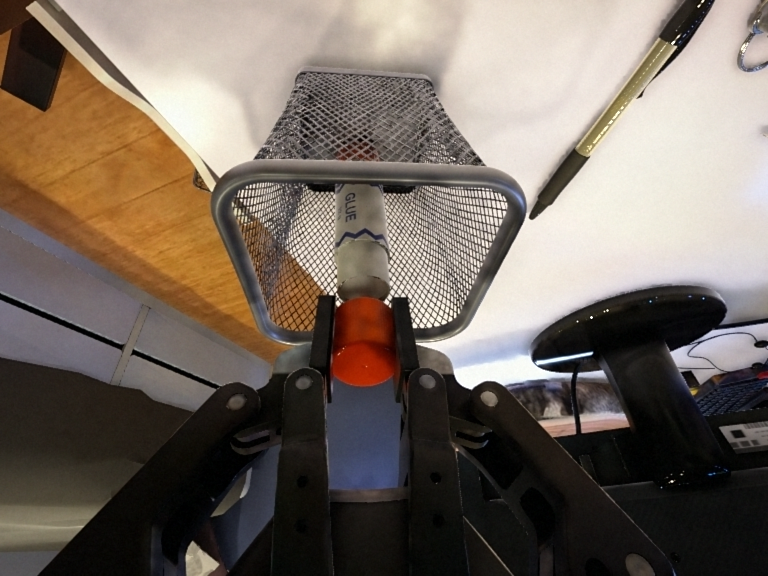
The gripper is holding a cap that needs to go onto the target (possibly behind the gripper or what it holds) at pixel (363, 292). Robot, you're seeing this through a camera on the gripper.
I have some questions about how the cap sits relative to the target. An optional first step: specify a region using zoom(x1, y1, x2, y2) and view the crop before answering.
zoom(300, 250, 470, 420)
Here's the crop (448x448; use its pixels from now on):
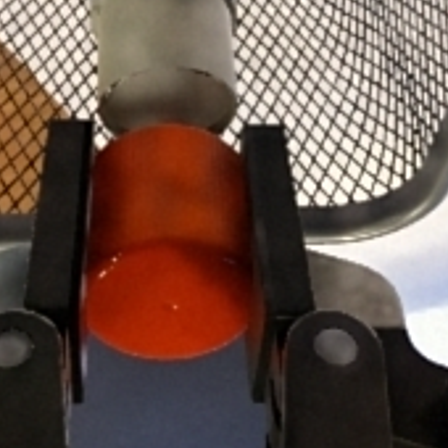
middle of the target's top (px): [168, 110]
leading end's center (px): [167, 187]
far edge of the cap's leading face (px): [170, 244]
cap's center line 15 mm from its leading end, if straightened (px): [171, 270]
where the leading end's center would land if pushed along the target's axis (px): [165, 128]
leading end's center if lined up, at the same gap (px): [170, 169]
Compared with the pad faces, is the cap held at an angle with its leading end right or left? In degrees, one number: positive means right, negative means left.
0
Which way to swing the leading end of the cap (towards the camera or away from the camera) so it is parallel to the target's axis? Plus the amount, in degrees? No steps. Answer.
15° towards
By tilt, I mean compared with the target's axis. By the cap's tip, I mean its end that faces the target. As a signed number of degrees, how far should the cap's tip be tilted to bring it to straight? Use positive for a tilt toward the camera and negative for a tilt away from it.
+15°
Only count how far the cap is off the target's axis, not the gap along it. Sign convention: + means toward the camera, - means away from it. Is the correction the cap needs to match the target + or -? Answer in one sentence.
The correction is +.
